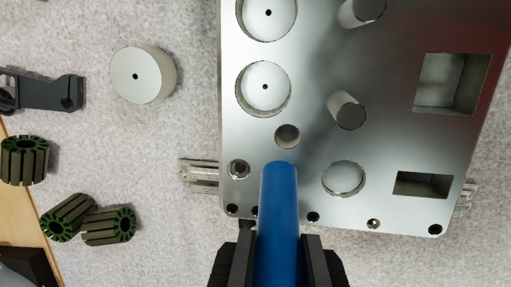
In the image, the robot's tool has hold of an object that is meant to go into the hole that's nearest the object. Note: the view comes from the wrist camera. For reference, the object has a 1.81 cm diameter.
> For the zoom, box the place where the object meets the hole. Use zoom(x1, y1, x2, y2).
zoom(130, 37, 380, 287)
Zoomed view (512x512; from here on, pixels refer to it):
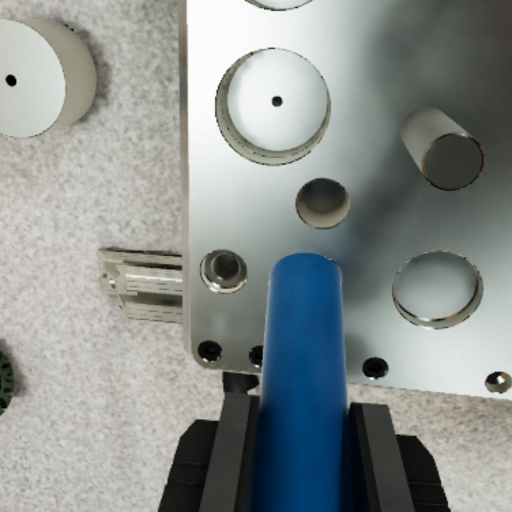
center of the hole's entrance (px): (322, 204)
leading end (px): (304, 276)
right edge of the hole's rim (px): (348, 206)
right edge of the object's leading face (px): (340, 278)
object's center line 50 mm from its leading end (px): (302, 475)
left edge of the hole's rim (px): (296, 201)
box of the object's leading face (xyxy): [269, 251, 340, 299]
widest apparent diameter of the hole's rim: 52 px
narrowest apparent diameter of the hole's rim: 48 px
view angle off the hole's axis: 18.3°
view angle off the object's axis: 47.3°
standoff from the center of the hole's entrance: 59.8 mm
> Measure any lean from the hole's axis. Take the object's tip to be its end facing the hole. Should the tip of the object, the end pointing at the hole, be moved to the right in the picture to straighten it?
Yes
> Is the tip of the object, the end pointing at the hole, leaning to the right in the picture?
No
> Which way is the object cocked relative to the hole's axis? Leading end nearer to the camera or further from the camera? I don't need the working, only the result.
nearer
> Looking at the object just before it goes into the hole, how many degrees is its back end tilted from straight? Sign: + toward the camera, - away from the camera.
-21.2°
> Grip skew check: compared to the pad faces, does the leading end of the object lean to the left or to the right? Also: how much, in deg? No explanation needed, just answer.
left, 0.3°
